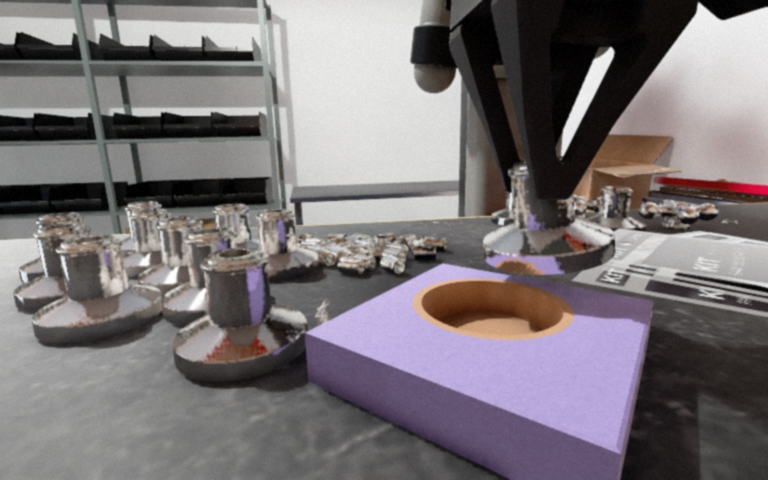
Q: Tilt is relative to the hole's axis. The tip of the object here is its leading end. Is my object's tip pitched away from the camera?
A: Yes.
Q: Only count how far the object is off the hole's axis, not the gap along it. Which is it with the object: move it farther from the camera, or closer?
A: Move it closer to the camera, 32 mm.
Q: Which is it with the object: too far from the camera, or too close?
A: Too far from the camera, 32 mm.
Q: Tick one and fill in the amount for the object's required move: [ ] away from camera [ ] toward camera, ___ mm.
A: Toward camera, 32 mm
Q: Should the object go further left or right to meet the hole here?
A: left
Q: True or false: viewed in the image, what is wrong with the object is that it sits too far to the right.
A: True
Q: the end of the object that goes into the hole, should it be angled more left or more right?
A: left
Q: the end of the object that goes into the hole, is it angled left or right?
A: right
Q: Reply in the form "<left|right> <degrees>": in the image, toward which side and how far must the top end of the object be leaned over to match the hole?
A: right 7
